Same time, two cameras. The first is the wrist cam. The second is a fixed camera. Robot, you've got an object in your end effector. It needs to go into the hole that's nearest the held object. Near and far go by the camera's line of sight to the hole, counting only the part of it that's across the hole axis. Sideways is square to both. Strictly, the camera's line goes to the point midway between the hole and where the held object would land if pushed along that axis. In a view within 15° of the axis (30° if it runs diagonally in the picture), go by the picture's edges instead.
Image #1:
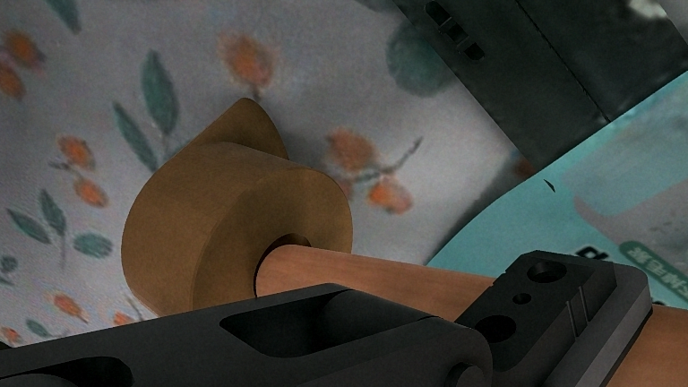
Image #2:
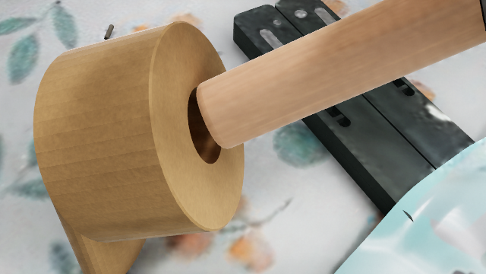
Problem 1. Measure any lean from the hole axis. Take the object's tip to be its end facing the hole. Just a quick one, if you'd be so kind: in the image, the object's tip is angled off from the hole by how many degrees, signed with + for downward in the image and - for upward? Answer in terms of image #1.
+8°

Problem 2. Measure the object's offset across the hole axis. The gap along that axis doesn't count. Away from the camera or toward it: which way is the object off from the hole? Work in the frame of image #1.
toward

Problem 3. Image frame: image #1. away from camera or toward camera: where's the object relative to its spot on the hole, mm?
toward camera, 2 mm

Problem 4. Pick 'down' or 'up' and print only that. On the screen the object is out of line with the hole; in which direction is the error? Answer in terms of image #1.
down

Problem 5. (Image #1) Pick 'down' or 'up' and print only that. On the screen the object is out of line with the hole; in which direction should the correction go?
up

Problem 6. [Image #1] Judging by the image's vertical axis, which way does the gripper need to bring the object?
Up

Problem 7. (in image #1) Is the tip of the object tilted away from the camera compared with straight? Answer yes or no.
yes
